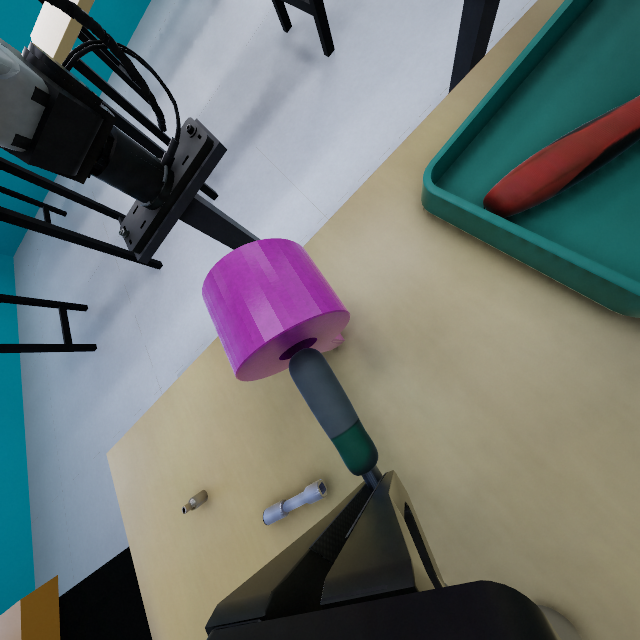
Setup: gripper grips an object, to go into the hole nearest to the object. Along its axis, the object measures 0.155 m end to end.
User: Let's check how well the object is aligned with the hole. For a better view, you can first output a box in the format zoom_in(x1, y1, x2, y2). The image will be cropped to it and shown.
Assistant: zoom_in(200, 320, 420, 540)
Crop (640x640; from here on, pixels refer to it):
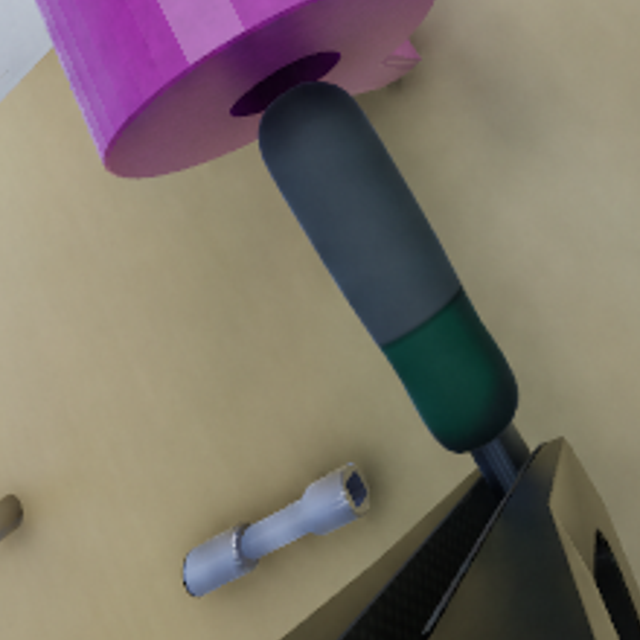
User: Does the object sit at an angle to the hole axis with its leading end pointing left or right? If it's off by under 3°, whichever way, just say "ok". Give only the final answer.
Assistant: ok
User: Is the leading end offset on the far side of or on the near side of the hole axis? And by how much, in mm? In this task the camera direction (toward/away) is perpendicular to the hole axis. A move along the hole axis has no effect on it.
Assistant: Hard to tell from this view: somewhere between 0 mm and 11 mm to the far side. A closer look or another angle would help.
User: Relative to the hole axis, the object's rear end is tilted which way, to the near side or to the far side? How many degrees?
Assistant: far side, 1°
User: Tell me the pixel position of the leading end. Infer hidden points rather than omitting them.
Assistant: (289, 92)
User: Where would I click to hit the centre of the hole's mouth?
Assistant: (287, 84)
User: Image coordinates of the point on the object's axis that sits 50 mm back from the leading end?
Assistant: (423, 323)
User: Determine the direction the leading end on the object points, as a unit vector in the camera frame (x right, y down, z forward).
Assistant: [-0.52, -0.80, 0.30]
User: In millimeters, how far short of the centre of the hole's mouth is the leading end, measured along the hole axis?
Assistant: 1 mm
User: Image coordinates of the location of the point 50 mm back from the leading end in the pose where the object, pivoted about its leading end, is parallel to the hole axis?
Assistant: (420, 326)
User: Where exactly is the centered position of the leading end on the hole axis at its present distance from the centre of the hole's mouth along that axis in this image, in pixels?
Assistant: (290, 89)
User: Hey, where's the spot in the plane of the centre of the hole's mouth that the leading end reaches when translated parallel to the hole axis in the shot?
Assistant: (286, 87)
